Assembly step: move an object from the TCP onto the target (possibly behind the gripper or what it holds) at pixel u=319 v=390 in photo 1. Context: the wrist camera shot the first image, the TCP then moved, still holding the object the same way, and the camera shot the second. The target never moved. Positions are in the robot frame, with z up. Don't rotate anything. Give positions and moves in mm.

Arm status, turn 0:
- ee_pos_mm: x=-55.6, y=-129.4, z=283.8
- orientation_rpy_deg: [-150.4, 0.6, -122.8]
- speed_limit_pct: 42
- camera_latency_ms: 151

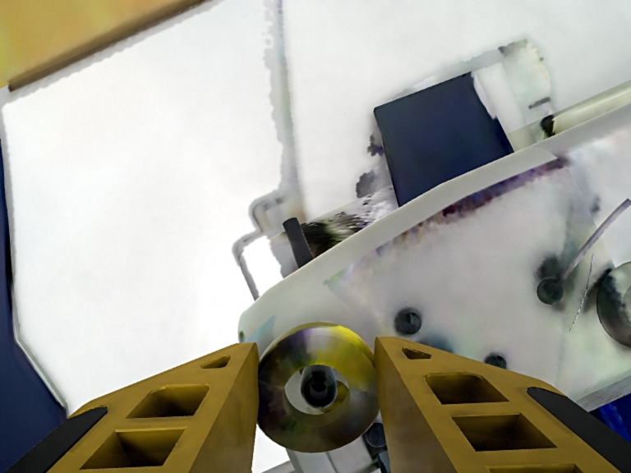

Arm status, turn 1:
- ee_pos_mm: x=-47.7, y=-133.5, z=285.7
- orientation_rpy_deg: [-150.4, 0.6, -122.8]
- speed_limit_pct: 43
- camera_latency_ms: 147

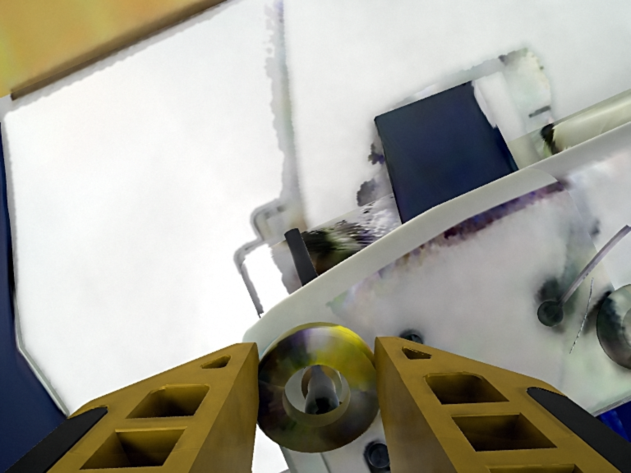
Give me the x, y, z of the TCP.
x=-47.7, y=-133.5, z=285.7
